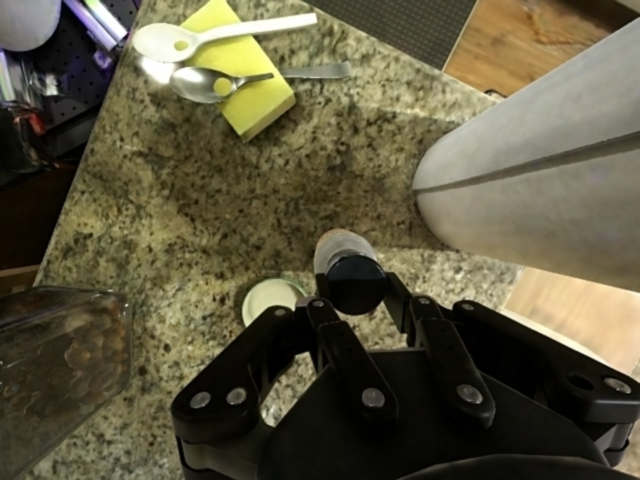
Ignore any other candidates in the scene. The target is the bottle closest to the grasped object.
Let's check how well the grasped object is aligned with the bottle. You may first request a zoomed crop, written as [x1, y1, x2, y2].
[310, 240, 410, 340]
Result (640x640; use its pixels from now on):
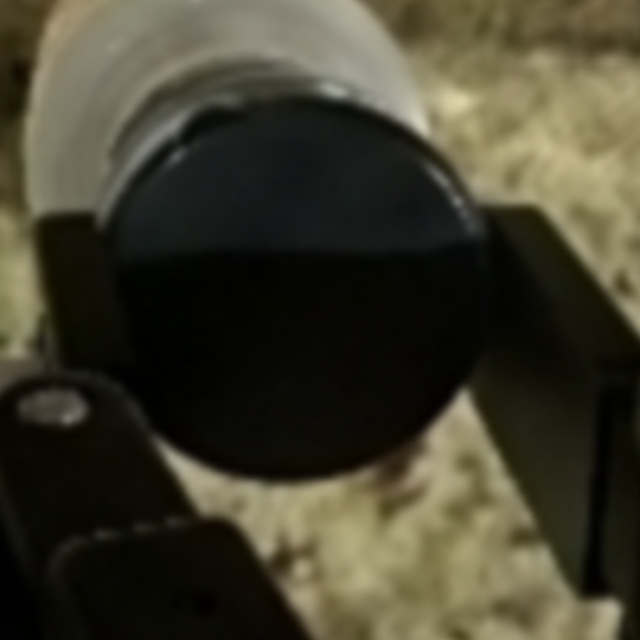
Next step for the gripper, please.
Tilt the grasped object's tail end 2 degrees to the left and 5 degrees toward the top of the picture, pivoting on its leading end. Shift the grasped object 2 mm to the left and 5 mm toward the top of the picture. Then push it straight on.
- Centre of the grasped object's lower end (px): (273, 253)
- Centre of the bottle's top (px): (247, 197)
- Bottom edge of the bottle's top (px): (246, 339)
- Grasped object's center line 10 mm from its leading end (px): (289, 286)
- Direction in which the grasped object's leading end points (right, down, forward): [-0.03, -0.18, 0.98]
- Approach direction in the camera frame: [0.01, -0.09, 1.00]
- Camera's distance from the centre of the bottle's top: 17.8 cm
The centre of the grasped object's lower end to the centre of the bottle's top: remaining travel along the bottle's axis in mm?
Unclear when looking along the axis: roughly 0 to 12 mm. A look from the side would settle it.
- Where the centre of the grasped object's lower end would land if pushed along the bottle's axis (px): (267, 241)
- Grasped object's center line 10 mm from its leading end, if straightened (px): (286, 278)
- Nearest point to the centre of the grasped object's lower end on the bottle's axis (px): (253, 208)
